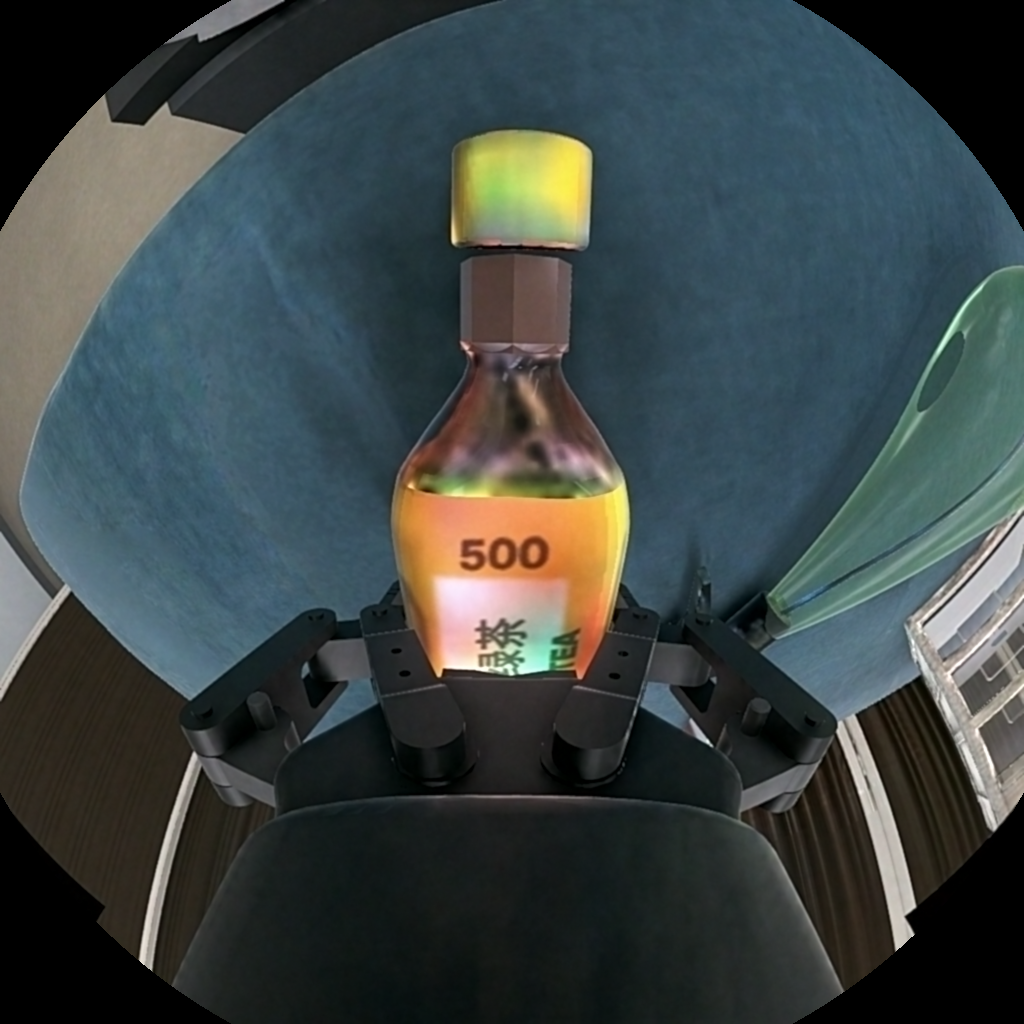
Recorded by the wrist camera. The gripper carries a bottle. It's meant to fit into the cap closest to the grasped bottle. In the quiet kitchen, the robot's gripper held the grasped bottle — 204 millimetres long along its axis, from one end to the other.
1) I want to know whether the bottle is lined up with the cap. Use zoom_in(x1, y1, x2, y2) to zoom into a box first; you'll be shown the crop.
zoom_in(240, 90, 710, 560)
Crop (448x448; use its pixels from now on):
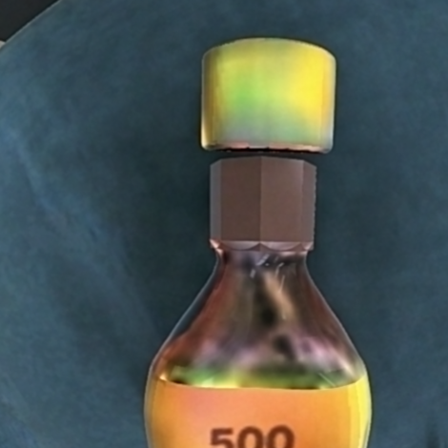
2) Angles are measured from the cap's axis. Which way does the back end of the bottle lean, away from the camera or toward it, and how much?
Toward the camera, 8.4 degrees.
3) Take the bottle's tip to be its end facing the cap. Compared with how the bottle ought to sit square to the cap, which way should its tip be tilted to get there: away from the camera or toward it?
Toward it
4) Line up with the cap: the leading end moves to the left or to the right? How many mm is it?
Right, 0.9 mm
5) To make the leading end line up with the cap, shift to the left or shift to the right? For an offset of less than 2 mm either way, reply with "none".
none
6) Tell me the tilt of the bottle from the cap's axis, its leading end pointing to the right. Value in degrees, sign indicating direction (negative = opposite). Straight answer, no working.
-0.3
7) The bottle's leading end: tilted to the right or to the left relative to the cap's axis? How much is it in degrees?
Left, 0.3°
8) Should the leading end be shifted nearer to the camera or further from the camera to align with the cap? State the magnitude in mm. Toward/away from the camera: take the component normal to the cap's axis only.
Can't tell exactly from this view: probably between 27.0 mm nearer and 3.0 mm further. I'd look again from closer, or from another side.
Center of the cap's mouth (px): [266, 149]
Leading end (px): [263, 164]
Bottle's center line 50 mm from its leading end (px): [259, 341]
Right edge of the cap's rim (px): [323, 153]
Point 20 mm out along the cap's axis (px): [264, 222]
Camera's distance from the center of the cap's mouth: 10.5 cm
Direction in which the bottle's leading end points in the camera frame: [0.02, -0.89, -0.46]
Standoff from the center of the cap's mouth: 4.0 mm
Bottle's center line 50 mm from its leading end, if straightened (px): [259, 332]
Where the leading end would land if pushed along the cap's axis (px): [263, 150]
